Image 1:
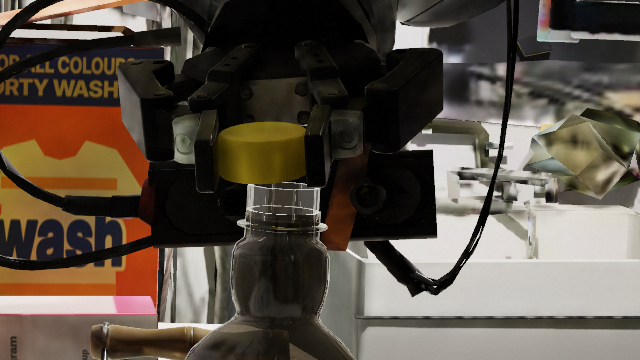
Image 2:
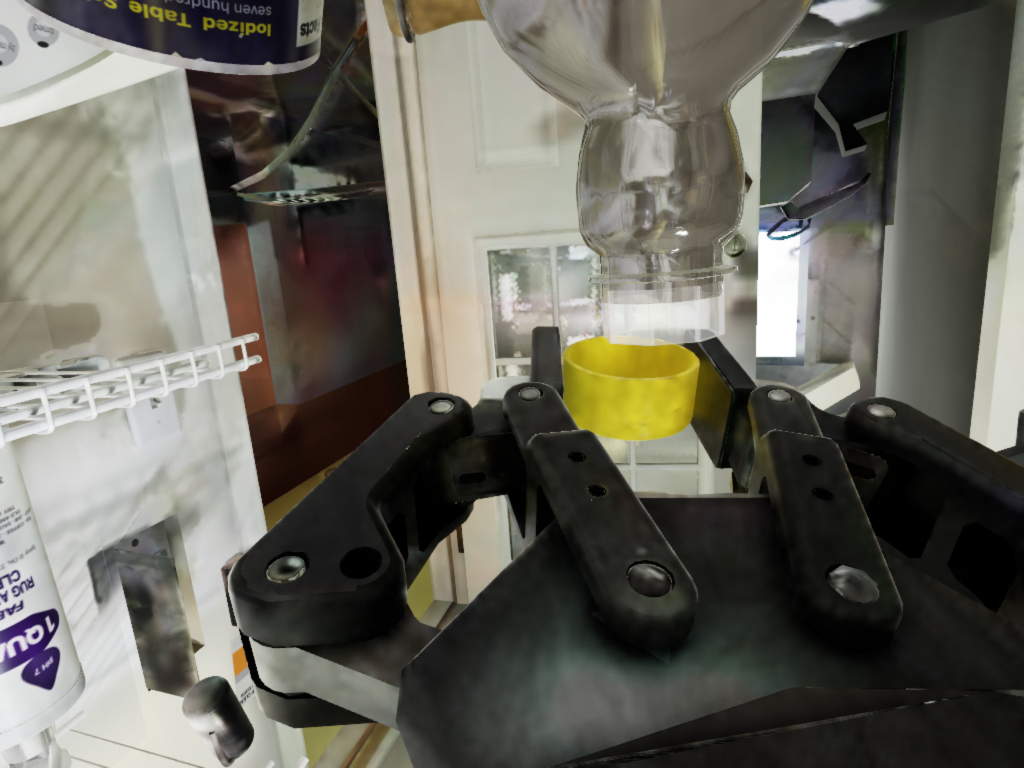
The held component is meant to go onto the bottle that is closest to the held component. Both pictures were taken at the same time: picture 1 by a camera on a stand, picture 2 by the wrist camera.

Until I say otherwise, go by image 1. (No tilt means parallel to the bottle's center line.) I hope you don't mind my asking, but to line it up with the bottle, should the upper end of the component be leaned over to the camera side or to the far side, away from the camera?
Far side
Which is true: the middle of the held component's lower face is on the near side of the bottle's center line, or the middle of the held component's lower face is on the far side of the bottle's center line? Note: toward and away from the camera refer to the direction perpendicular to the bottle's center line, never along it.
Near side
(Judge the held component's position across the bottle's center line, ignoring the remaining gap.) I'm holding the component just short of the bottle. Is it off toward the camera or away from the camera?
It's off toward the camera.
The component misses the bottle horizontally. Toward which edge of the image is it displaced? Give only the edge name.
left
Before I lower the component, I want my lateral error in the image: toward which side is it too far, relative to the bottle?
The left.
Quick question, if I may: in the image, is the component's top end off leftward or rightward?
It is off 5° leftward.
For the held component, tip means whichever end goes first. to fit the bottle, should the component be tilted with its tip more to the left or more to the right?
left
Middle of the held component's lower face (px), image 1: [264, 172]
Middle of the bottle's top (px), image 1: [284, 185]
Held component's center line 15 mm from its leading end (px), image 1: [262, 134]
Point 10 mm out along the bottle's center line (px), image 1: [285, 159]
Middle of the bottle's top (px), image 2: [662, 336]
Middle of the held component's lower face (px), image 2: [630, 355]
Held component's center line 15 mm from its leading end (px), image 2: [625, 408]
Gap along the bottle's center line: 5 mm
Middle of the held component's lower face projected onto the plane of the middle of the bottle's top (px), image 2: [629, 336]
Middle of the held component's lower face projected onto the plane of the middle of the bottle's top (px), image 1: [264, 185]
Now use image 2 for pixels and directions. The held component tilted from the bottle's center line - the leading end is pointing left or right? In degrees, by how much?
Right, 6°
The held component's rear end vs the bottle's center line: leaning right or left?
Left
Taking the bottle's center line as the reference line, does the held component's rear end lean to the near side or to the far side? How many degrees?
Far side, 9°
